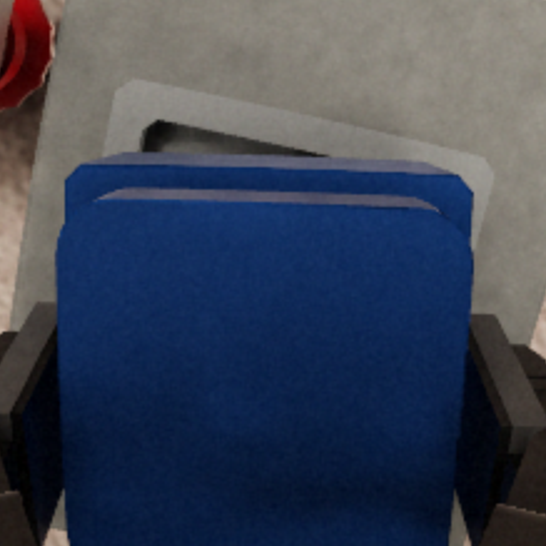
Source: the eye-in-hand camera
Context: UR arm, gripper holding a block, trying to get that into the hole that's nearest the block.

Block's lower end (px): [268, 319]
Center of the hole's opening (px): [268, 309]
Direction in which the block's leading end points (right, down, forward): [0.00, -0.20, 0.98]
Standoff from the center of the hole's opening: 0.73 cm
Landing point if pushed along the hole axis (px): [266, 308]
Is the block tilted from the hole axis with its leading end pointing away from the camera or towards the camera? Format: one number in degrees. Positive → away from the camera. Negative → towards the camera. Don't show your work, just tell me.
5
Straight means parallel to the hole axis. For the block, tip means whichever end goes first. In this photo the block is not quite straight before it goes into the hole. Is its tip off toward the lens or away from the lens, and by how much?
Away from the lens, 5°
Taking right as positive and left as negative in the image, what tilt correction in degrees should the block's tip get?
-3°
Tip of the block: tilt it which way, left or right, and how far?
3° to the left
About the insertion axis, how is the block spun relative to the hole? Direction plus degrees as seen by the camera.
CCW 11°
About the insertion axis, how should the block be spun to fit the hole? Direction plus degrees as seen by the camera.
CW 11°
